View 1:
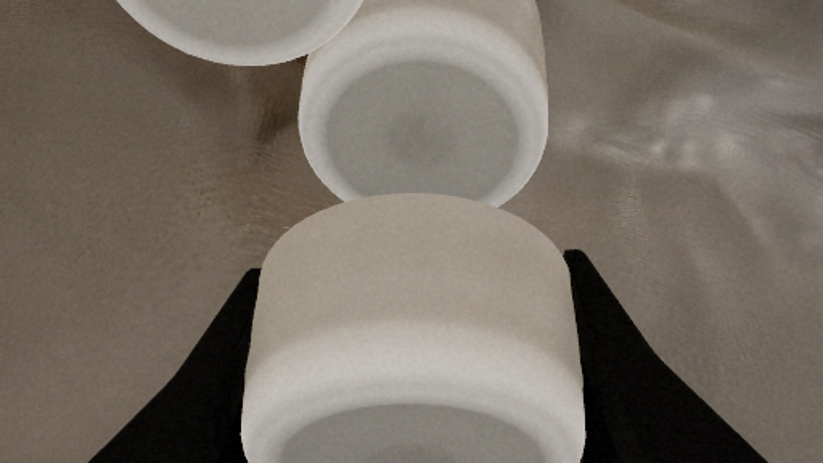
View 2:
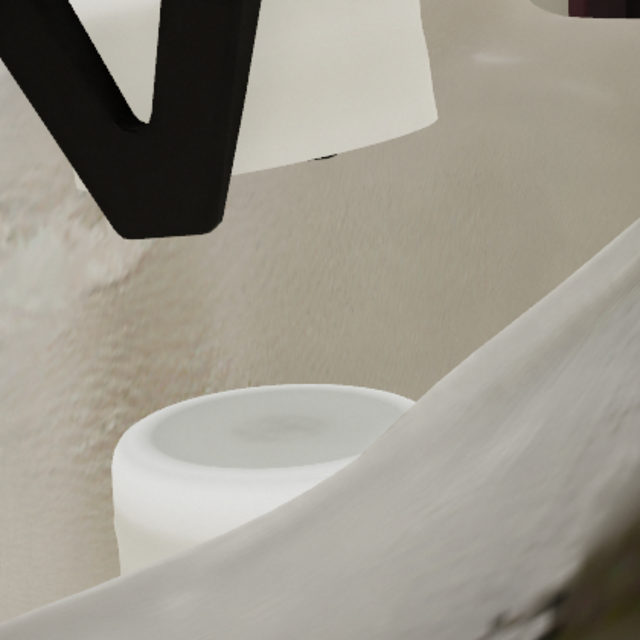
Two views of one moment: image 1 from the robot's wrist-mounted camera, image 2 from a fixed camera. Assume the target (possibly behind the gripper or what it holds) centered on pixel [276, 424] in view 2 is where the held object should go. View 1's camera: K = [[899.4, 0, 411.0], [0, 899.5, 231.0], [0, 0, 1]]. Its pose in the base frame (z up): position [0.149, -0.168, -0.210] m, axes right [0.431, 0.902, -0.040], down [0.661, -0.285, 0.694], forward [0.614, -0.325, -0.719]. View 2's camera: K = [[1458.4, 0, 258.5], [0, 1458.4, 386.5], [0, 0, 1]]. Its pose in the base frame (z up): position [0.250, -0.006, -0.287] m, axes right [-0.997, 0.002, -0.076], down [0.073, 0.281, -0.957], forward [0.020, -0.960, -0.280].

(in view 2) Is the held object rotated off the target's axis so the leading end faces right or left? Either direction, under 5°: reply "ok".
Right
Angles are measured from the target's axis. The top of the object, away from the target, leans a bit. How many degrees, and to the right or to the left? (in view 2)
6° to the left
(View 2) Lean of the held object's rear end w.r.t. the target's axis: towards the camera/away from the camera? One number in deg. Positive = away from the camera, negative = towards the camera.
2
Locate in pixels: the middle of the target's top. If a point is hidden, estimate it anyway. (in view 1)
(423, 144)
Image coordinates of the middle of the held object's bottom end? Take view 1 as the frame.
(415, 296)
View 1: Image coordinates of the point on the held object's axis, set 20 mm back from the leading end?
(413, 399)
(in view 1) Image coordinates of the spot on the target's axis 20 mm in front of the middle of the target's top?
(420, 209)
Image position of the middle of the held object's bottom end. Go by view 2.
(256, 150)
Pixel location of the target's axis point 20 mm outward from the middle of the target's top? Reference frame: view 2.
(267, 298)
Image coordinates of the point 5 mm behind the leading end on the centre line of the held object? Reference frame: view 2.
(249, 116)
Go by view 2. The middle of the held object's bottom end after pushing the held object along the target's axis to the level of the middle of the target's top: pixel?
(276, 424)
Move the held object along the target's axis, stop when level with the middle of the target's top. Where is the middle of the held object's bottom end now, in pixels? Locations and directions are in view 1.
(422, 144)
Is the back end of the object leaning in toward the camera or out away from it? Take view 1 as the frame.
away
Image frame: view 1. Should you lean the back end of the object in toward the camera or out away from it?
toward
